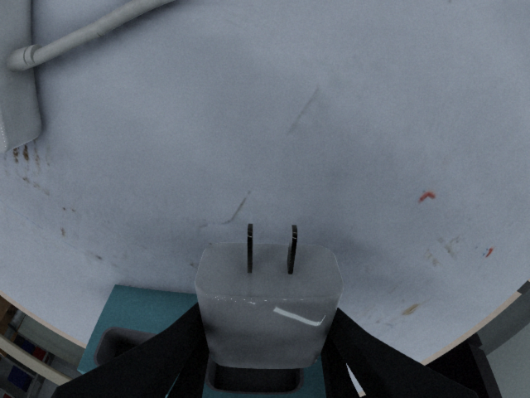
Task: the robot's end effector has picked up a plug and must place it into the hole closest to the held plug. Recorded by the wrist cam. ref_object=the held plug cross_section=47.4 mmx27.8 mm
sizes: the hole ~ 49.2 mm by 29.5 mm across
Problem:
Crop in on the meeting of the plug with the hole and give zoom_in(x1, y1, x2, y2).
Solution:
zoom_in(90, 138, 350, 398)
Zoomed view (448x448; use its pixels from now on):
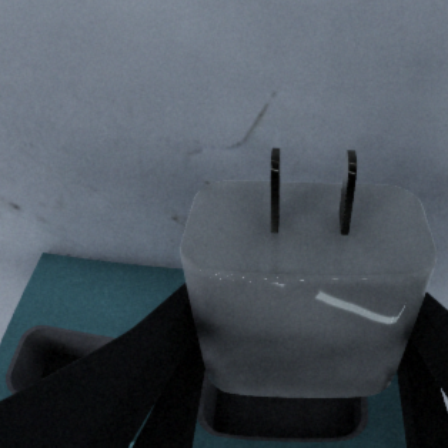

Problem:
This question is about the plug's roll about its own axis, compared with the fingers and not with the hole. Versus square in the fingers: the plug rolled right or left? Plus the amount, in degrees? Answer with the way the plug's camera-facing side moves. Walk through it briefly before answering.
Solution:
Across its leading end, its midline runs from (211, 350) to (388, 354)
Square in the fingers, that would run from (211, 350) to (388, 354)
So it's rolled about 0°
=> 0 deg

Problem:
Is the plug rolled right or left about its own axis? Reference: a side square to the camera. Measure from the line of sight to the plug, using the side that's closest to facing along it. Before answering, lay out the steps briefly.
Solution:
Across its leading end, its midline runs from (211, 350) to (388, 354)
Square to the camera, that would run from (212, 346) to (388, 358)
So it's rolled about 3° right
=> Right

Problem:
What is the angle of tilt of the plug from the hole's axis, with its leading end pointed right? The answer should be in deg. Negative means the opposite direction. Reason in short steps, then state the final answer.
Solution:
Leading end at (300, 355)
50 mm back along its center line: (309, 218)
If it were straight, that would be at (301, 233)
The difference has a component of 9.2 px right
At about 5.42 px/mm, that's 9.2 / 5.42 = 1.7 mm
Its rear end leans asin(1.7 / 50) = 2° that way, so its leading end points left
=> -2

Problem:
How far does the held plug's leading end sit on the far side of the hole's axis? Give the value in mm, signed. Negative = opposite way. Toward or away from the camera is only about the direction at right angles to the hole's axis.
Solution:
-0.3

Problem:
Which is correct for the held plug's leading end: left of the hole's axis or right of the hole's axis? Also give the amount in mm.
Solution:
Right, 5.4 mm

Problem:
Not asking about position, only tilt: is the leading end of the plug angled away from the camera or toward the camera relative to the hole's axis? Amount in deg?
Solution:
Toward, 4 deg
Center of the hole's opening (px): (282, 395)
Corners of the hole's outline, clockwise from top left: (211, 352), (358, 356), (363, 437), (200, 432)
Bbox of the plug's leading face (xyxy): [204, 311, 394, 398]
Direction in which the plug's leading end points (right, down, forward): [-0.04, 0.88, 0.46]
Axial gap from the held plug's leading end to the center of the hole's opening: 30.8 mm
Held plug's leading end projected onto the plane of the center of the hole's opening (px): (300, 396)
